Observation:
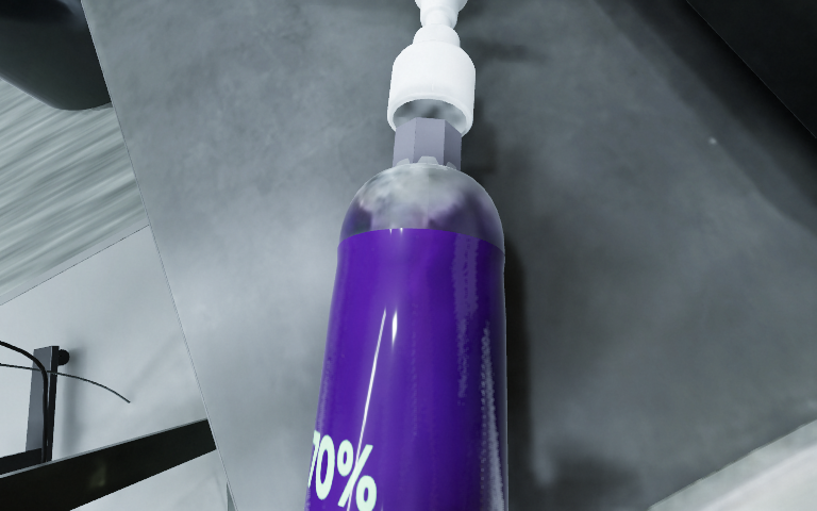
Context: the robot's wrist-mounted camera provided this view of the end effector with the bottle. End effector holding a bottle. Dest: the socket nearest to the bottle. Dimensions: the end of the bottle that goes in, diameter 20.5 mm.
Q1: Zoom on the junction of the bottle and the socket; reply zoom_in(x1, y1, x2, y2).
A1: zoom_in(260, 30, 590, 360)
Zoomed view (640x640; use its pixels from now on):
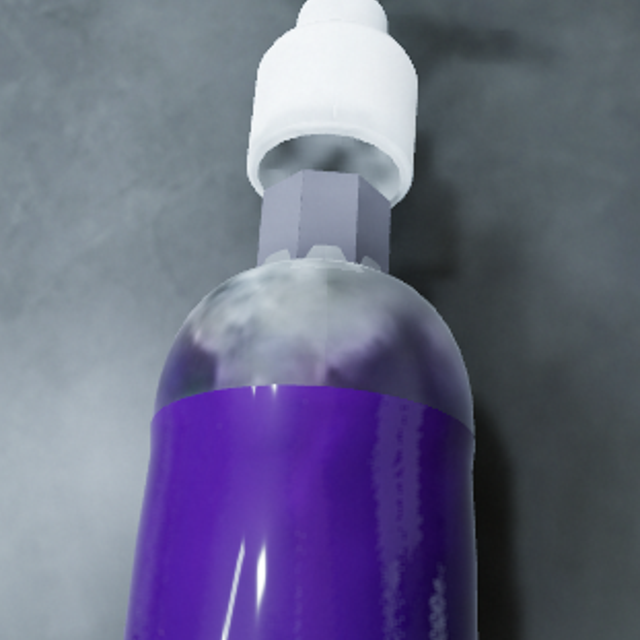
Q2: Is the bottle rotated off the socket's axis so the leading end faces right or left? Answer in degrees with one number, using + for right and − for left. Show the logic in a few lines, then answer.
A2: Leading end at [324, 211]
50 mm back along its center line: [308, 508]
If it were straight, that would be at [299, 511]
The difference has a component of 9.0 px right
At about 6.77 px/mm, that's 9.0 / 6.77 = 1.3 mm
Its rear end leans asin(1.3 / 50) = 1° that way, so its leading end points left
Answer: -1
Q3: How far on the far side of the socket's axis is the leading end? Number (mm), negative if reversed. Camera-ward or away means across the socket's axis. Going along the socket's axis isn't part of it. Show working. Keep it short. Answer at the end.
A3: Leading end at [324, 211], socket at [328, 179]
Gap along the axis ≈ 4.1 mm
Pushed straight in, it lands at [326, 189]
Its miss has a component of 9.8 px farther from the camera
Scale that way ≈ 3.46 px/mm
Offset = 9.8 / 3.46 = 2.8 mm
Answer: +2.8
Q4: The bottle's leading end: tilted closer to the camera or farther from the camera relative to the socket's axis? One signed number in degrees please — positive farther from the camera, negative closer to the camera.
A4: +4
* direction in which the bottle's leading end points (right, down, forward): [0.06, -0.95, 0.30]
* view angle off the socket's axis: 57°
